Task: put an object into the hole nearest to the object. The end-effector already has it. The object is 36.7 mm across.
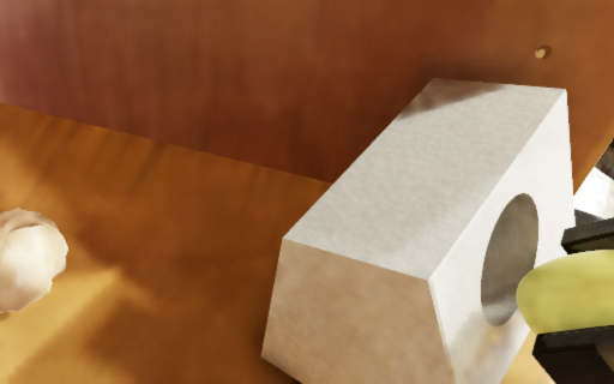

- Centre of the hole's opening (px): (511, 260)
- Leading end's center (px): (518, 289)
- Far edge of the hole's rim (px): (533, 267)
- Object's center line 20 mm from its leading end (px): (588, 308)
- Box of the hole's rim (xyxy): [480, 193, 538, 326]
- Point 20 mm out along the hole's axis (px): (583, 278)
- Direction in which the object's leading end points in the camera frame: [-0.77, -0.17, 0.61]
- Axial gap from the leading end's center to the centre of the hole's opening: 0.2 mm
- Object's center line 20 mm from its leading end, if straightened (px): (588, 309)
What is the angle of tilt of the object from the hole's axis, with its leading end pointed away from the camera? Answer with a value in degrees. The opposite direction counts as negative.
0
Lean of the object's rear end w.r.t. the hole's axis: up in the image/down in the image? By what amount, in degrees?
0 degrees
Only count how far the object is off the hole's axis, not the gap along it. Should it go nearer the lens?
Yes
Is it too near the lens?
No
